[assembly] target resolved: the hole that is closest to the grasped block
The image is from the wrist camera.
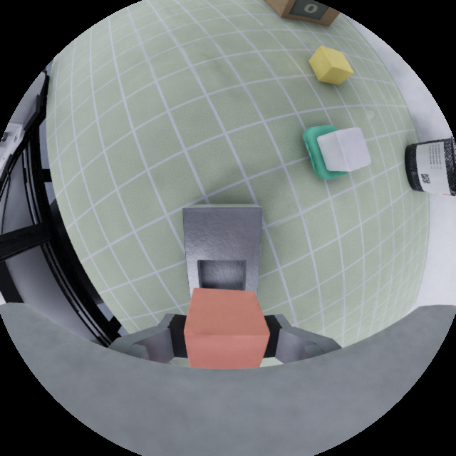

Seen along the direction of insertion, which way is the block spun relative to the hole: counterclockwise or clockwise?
It's spun clockwise.
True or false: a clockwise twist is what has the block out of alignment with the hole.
True
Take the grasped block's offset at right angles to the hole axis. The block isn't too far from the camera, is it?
Yes, it is.
